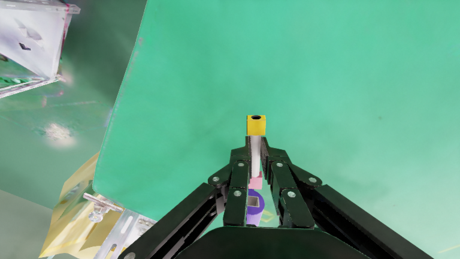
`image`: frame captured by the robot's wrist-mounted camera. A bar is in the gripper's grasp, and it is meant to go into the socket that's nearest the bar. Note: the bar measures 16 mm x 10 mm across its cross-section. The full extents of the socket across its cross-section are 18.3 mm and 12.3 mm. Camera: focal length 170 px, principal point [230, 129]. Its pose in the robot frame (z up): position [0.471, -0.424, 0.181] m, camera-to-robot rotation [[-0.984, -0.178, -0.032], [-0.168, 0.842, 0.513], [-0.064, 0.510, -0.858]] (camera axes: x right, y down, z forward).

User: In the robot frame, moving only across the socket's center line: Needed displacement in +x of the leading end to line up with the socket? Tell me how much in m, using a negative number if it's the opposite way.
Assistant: 0.0006
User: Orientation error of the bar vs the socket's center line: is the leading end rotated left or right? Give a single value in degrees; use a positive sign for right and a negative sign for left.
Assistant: 9
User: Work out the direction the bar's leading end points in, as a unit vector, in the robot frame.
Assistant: [-0.22, 0.98, 0.02]
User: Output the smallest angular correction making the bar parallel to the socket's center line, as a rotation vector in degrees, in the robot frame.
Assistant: [-1, 0, -9]
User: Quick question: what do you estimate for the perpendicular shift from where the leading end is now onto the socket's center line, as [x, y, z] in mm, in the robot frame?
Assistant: [0.6, 0.0, 2.2]
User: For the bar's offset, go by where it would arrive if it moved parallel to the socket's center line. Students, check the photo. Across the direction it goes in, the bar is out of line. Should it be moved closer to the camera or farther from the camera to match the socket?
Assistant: Closer
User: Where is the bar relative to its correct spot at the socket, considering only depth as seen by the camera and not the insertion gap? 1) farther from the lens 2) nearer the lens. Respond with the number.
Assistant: 1
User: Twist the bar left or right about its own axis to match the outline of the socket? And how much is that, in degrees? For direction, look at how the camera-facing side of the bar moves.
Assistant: 3 degrees right
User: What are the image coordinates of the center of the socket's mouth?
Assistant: [250, 200]
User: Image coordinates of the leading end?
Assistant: [254, 185]
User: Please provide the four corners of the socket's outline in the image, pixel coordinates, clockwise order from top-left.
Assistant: [242, 195], [257, 197], [258, 206], [242, 204]
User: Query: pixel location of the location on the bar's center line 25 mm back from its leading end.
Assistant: [254, 168]
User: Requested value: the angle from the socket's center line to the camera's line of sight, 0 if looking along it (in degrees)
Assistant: 38
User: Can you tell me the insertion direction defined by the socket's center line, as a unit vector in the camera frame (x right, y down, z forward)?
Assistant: [-0.10, 0.85, 0.51]
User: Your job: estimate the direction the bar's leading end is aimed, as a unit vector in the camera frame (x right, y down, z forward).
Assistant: [0.05, 0.87, 0.49]
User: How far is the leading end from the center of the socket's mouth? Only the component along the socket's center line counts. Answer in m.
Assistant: 0.0233 m
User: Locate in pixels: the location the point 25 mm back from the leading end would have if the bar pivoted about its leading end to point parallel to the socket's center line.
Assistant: [258, 169]
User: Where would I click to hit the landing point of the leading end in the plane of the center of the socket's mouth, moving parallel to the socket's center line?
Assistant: [250, 199]
